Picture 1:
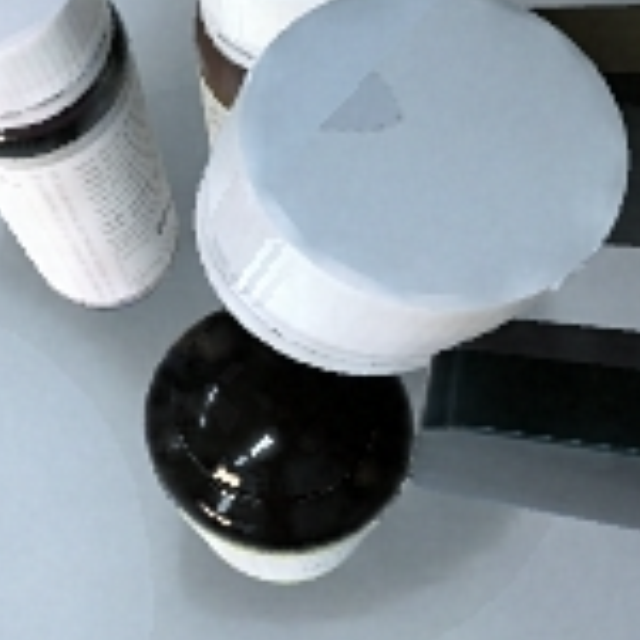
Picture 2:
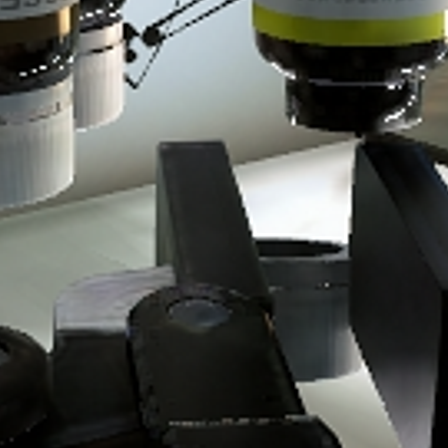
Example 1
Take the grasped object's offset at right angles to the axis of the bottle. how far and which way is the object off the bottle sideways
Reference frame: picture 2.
9.1 mm left
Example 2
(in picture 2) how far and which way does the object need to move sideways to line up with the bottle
9.1 mm right
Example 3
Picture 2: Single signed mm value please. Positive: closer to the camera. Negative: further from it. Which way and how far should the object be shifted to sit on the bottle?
-5.7
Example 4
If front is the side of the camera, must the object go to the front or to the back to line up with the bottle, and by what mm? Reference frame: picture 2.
To the back, 5.7 mm.
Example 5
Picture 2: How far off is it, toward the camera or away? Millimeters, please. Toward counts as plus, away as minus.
+5.7 mm
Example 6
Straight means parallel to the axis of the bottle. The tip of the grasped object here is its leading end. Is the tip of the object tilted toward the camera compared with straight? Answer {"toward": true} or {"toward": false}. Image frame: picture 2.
{"toward": false}
